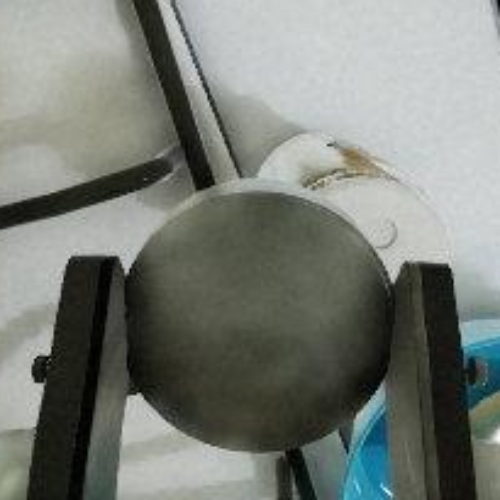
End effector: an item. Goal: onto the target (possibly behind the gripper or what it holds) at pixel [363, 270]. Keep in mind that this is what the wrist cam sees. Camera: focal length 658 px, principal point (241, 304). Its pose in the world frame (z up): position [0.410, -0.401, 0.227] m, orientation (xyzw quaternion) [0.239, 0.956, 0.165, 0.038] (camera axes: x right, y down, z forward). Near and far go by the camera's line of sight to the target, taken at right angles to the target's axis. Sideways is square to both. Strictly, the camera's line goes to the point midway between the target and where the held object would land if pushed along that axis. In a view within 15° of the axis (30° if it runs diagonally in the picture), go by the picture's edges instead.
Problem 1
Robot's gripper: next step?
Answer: Shift the item 21.8 mm right and 9.7 mm to the far side. Then slide it straight on.
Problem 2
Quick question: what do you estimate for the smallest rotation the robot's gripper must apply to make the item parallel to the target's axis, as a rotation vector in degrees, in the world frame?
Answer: [-1, -1, 0]
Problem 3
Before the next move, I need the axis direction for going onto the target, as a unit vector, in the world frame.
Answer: [0.00, 0.00, -1.00]
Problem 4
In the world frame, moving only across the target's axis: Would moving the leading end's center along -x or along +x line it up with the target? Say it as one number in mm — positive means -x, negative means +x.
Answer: 20.4
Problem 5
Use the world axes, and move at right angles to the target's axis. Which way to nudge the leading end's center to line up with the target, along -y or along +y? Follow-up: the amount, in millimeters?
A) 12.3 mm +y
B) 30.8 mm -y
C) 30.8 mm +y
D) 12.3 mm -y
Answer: A
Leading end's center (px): (256, 304)
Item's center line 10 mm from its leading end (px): (257, 324)
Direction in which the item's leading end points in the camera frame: [0.01, -0.33, 0.94]
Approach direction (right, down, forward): [-0.01, -0.33, 0.94]
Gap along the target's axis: 25.4 mm
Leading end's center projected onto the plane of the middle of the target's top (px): (253, 264)
